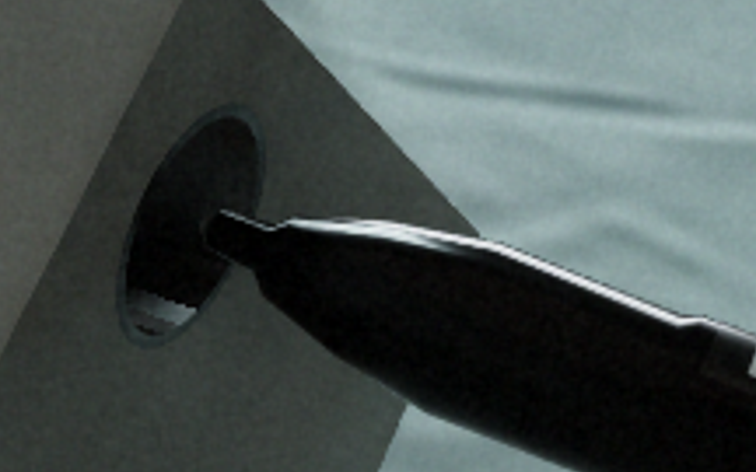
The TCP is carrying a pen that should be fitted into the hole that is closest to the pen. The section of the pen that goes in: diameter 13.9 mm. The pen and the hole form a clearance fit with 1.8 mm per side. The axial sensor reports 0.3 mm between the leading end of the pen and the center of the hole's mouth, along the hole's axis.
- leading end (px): (198, 222)
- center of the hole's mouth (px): (195, 225)
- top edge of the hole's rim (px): (241, 118)
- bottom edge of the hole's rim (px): (148, 335)
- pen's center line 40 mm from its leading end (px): (687, 416)
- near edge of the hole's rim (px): (144, 207)
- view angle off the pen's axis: 75°

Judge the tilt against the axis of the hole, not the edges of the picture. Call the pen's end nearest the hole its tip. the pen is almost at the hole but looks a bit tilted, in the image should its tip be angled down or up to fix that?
its tip should be angled down.

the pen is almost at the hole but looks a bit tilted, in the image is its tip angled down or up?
its tip is angled up.

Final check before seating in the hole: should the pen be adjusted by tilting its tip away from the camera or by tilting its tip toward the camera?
It should be adjusted by tilting its tip 10° away from the camera.

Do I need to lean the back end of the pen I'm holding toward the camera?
Yes.

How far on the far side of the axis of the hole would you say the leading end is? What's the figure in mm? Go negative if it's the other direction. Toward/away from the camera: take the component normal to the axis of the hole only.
-0.2
